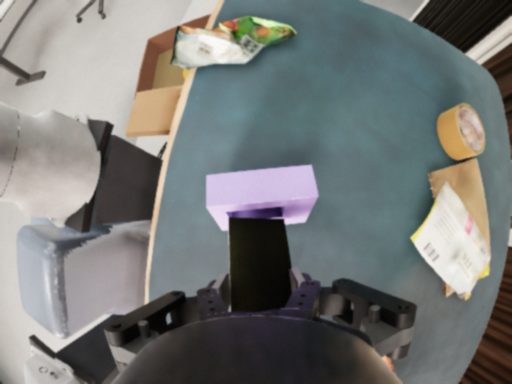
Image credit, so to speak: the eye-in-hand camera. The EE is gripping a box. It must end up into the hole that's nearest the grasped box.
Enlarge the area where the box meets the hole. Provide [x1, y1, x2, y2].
[150, 170, 330, 350]
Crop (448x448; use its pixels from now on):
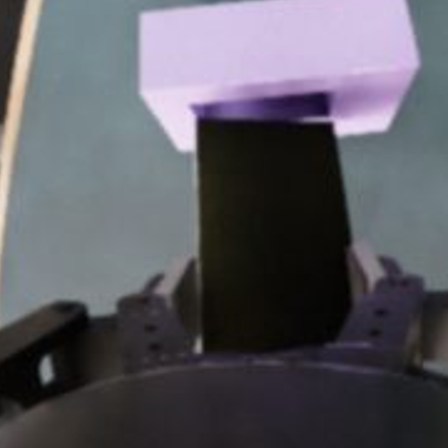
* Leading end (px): [260, 137]
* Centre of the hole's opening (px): [263, 111]
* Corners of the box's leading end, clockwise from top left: [195, 116], [333, 121], [315, 153], [190, 150]
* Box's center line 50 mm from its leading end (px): [269, 274]
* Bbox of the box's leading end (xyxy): [190, 116, 333, 153]
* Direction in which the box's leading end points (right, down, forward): [-0.07, -0.80, 0.59]
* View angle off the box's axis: 62.0 degrees
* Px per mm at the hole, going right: 2.8
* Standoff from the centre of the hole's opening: 10 mm
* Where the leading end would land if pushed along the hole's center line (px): [257, 111]
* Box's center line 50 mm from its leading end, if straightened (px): [273, 278]

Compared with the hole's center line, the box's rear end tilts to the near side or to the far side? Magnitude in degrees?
Near side, 10.6 degrees

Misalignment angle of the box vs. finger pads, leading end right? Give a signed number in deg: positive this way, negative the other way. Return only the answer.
-0.3

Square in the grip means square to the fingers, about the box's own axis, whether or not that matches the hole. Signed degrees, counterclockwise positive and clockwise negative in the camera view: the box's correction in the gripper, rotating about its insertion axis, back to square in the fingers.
13.9°

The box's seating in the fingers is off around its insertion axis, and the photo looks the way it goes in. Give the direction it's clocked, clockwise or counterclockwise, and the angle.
clockwise, 13.9°

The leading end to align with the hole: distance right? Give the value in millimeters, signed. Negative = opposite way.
2

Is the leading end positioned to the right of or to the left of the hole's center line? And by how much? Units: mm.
Left, 2 mm

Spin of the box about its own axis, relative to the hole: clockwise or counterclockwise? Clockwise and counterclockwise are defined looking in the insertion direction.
Clockwise

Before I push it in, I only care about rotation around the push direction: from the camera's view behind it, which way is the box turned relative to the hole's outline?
Clockwise

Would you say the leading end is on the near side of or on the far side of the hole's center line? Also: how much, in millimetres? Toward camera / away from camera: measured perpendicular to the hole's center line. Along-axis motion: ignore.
Unclear from this view: somewhere between 9 mm to the near side and 3 mm to the far side. I'd look again from closer, or from another side.

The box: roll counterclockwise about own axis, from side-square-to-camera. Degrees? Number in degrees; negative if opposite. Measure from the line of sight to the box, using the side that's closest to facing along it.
-11.9
